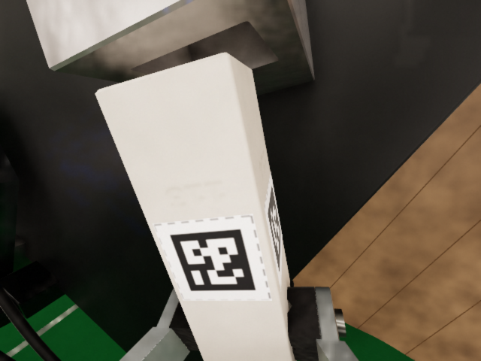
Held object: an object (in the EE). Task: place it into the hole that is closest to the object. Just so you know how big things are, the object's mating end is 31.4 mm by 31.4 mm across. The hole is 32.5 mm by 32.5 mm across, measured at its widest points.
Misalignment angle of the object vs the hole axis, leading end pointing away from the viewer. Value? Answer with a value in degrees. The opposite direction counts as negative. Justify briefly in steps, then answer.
If it were straight, the object would be seen about 74° from end-on
It's seen about 82° from end-on
Its back end leans 82 - 74 = 8° away from the viewer, so its leading end points toward the viewer
Answer: -8

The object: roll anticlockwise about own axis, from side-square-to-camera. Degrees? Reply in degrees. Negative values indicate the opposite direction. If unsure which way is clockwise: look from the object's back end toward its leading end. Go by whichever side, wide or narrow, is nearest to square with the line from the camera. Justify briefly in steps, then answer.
Across its leading end, its midline runs from [136, 91] to [243, 61]
Square to the camera, that would run from [125, 89] to [242, 65]
So it's rolled about 22° anticlockwise
Answer: 22

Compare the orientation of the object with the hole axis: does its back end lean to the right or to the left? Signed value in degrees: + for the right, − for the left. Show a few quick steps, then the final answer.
Leading end at [186, 77]
50 mm back along its center line: [229, 235]
If it were straight, that would be at [224, 248]
The difference has a component of 6.2 px to the right
At about 3.11 px/mm, that's 6.2 / 3.11 = 2.0 mm
Its back end leans asin(2.0 / 50) = 2° that way, so its leading end points to the left
Answer: 2

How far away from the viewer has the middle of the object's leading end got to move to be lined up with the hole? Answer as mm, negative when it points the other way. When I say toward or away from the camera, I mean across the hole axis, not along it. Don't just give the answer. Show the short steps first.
Leading end at [186, 77], hole at [214, 64]
Gap along the axis ≈ 3.9 mm
Pushed straight in, it lands at [182, 61]
Its miss has a component of 8.2 px toward the viewer
Scale that way ≈ 1.29 px/mm
Offset = 8.2 / 1.29 = 6.4 mm
Answer: 6.4

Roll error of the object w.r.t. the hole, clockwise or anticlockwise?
clockwise

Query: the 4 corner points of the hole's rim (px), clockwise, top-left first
[129, 69], [247, 20], [279, 60], [196, 86]

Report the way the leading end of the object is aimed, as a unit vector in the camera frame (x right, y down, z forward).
[-0.21, -0.92, -0.33]

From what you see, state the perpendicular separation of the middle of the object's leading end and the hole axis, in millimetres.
10.5 mm
